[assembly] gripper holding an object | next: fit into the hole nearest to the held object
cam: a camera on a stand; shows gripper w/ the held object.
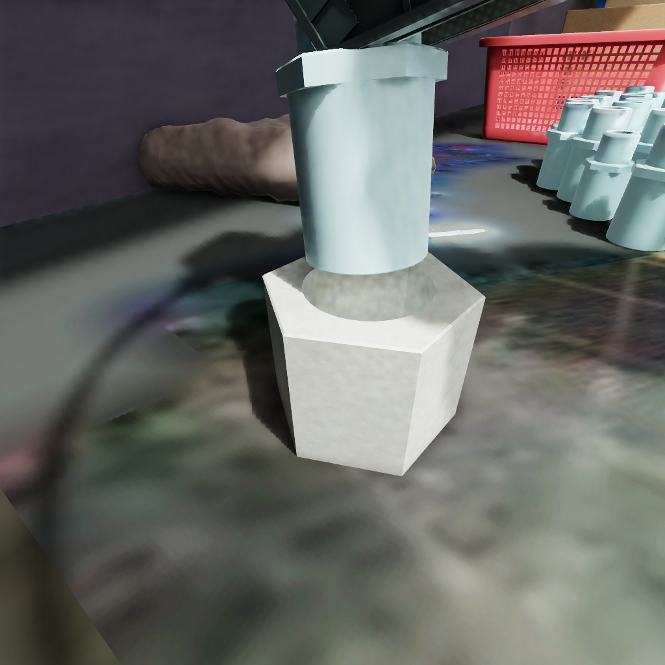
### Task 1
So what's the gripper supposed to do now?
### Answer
Tilt the object's back end 4 deg to the right and 7 deg toward the viewer, pivoting on its lower end. Then guide it straight in.
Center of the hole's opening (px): (367, 284)
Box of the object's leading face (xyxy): [306, 238, 427, 275]
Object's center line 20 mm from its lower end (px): (362, 171)
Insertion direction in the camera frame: [0.02, 0.81, 0.59]
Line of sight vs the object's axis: 73 deg
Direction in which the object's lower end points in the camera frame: [0.08, 0.87, 0.48]
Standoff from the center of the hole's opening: 8.7 mm
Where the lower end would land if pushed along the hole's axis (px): (364, 284)
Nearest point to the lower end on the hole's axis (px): (369, 254)
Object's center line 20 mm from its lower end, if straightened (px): (369, 172)
